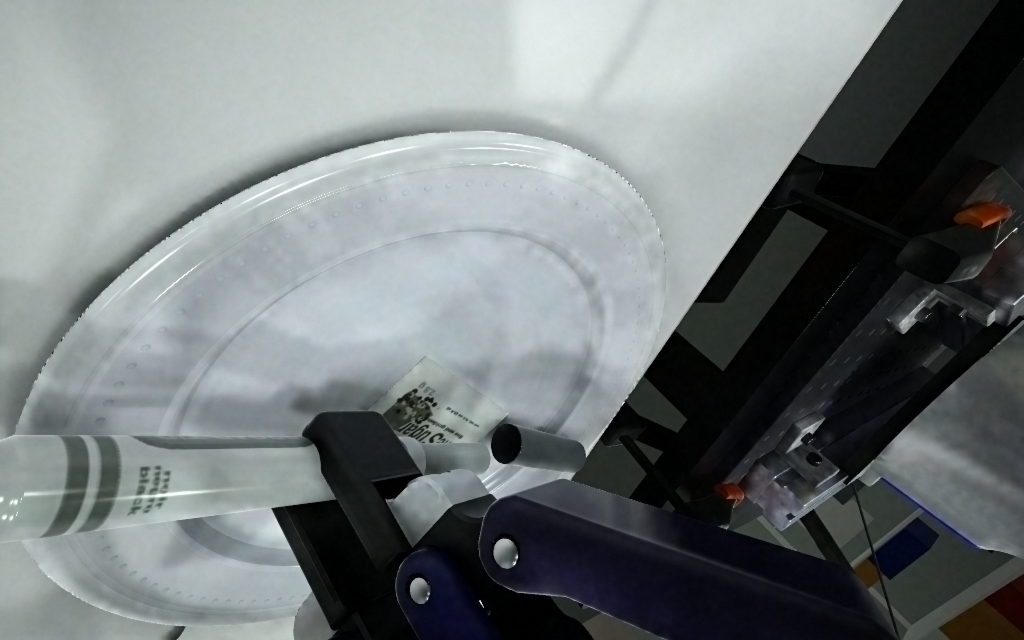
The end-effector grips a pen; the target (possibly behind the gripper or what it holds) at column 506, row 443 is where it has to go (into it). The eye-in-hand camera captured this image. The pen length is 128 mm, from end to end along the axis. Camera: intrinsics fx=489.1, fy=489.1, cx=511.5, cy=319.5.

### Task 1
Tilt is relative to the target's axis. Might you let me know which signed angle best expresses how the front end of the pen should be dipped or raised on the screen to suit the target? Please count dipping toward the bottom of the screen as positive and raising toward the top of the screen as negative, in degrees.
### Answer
+6.1°
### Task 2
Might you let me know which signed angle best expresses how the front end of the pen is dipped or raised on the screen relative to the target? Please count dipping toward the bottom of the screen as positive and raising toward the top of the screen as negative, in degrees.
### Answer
-6.1°
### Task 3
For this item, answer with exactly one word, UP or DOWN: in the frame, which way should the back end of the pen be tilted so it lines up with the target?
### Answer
UP
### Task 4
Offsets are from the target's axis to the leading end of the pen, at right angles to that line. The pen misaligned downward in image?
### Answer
Yes
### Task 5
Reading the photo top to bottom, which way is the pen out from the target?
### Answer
Toward the bottom
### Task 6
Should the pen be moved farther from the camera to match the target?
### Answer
No
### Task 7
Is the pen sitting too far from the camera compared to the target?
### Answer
Yes
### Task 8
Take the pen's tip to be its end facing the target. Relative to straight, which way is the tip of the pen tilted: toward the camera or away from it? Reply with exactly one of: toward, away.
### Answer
away
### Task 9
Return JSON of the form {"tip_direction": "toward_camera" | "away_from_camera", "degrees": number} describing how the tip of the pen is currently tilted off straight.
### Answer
{"tip_direction": "away_from_camera", "degrees": 9.8}
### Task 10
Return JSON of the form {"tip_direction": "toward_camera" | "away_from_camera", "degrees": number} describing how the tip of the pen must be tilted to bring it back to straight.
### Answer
{"tip_direction": "toward_camera", "degrees": 9.8}
